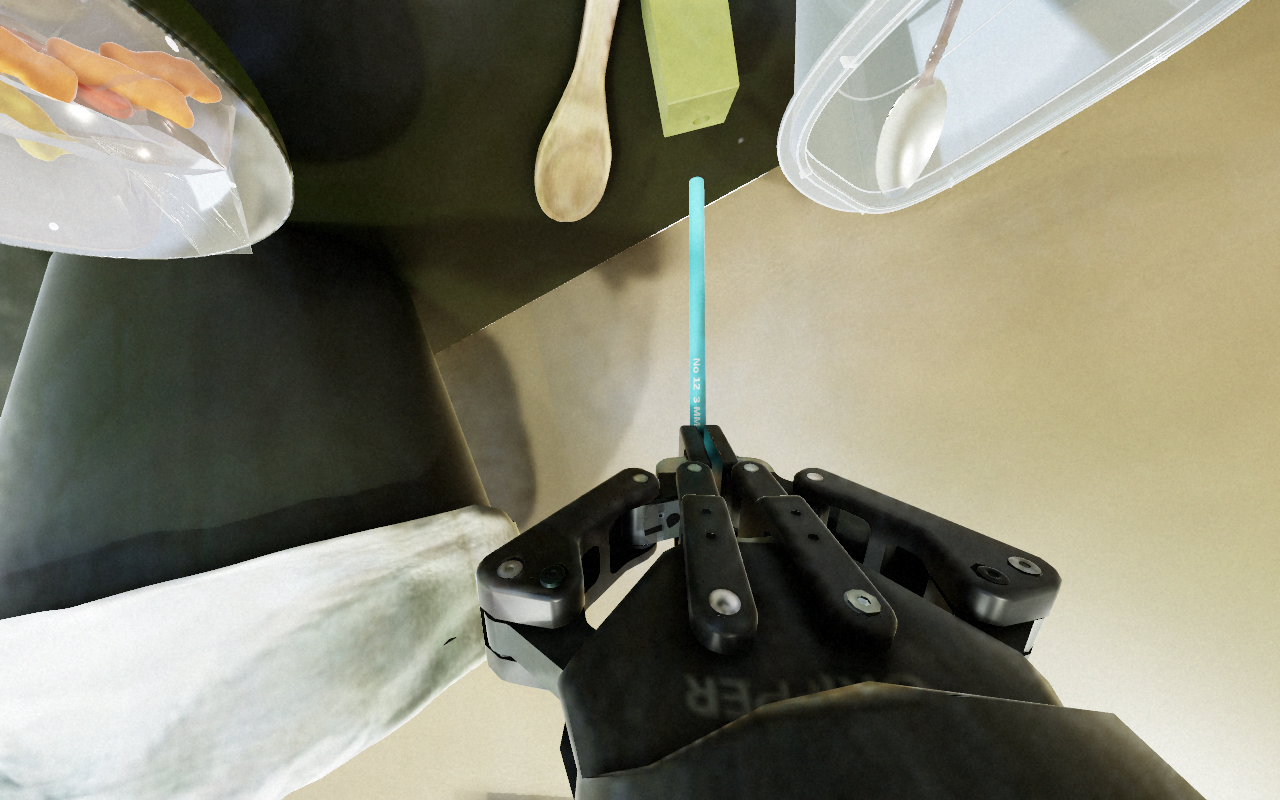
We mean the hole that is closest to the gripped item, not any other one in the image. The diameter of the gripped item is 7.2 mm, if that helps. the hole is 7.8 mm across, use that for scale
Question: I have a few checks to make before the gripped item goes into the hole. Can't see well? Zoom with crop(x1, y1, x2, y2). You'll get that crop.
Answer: crop(580, 70, 740, 230)
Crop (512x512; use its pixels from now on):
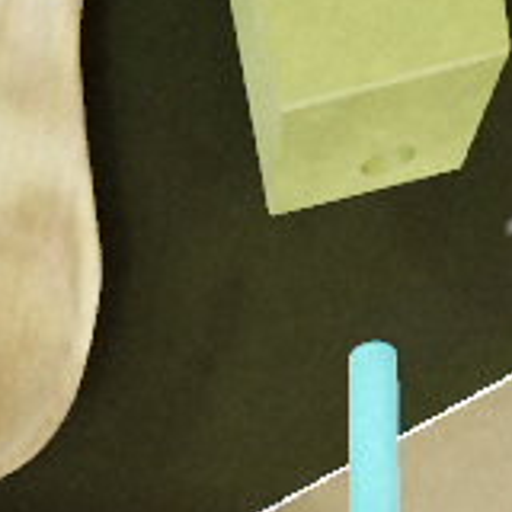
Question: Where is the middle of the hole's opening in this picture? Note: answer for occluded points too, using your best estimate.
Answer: (388, 161)
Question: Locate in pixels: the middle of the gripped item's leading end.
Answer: (372, 354)
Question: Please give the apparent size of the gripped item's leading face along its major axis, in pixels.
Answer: 49
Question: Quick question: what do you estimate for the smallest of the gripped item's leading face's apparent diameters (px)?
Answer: 32
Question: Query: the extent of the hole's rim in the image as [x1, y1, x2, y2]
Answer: [361, 146, 415, 175]
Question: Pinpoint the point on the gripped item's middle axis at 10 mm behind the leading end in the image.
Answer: (373, 416)
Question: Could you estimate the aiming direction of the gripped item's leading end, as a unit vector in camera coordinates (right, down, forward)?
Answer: [0.01, -0.99, 0.11]
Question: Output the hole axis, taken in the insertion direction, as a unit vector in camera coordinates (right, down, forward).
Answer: [-0.21, -0.95, -0.22]
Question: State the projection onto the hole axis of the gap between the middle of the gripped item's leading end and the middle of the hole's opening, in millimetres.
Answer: 24.2
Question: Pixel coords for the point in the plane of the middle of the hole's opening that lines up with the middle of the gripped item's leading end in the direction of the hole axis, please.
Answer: (342, 174)
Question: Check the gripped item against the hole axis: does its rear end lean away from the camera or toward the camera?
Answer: Toward
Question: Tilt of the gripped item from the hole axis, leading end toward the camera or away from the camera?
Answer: Away
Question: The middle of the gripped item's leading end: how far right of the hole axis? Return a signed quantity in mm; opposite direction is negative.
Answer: -6.7
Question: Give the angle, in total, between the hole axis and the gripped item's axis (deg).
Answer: 23.4
